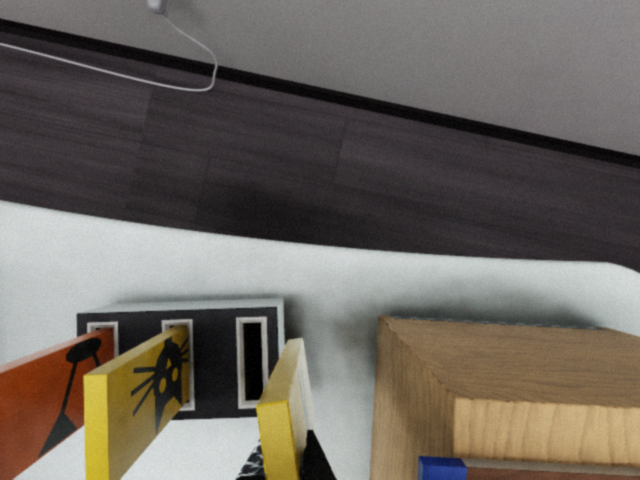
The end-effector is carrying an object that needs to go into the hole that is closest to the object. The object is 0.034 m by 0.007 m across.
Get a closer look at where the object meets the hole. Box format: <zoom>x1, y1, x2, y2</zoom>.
<zoom>160, 210, 430, 480</zoom>
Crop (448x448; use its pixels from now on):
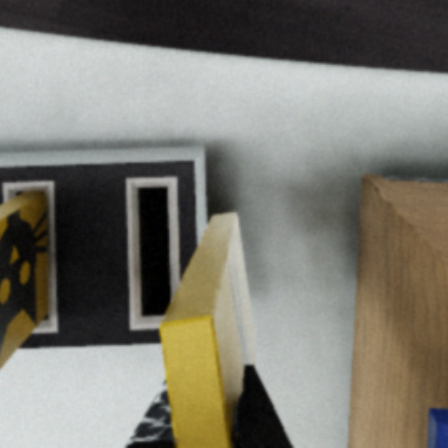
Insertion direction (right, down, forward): [-0.01, 0.02, 1.00]
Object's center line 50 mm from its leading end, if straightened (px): (222, 365)
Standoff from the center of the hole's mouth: 5.9 mm
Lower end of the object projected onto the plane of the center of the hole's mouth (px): (234, 270)

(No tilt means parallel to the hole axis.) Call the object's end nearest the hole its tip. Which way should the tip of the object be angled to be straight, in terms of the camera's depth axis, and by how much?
Toward the camera, 5°

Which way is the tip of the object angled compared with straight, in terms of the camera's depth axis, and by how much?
Away from the camera, 5°

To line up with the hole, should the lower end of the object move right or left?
Left
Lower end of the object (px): (233, 277)
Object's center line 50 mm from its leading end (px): (223, 342)

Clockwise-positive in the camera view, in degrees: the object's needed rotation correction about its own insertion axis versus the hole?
7°

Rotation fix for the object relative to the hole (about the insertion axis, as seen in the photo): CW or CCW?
CW
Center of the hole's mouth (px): (153, 253)

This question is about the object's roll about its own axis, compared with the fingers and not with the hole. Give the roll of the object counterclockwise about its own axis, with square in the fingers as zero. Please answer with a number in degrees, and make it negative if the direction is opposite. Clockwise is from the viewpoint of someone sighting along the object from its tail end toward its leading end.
7
